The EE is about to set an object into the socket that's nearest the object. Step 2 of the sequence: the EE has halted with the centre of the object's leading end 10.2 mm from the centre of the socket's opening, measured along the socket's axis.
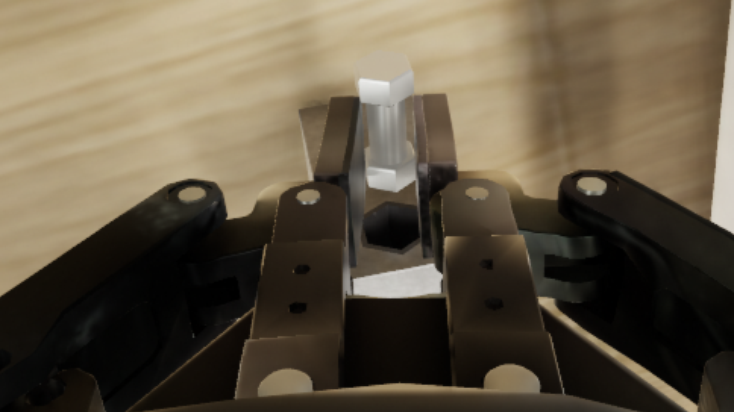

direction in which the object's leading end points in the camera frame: [0.06, 0.77, 0.63]
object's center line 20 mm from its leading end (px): (385, 107)

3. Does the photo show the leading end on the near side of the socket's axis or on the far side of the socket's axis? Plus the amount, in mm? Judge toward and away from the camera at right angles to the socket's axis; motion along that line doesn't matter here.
6.7 mm to the far side
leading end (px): (390, 175)

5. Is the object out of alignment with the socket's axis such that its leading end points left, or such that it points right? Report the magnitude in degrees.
0°

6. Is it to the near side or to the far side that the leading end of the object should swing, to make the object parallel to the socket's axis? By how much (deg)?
1° to the near side
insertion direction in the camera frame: [0.06, 0.79, 0.62]
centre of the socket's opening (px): (394, 226)
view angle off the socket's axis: 47°
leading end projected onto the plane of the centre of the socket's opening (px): (393, 207)
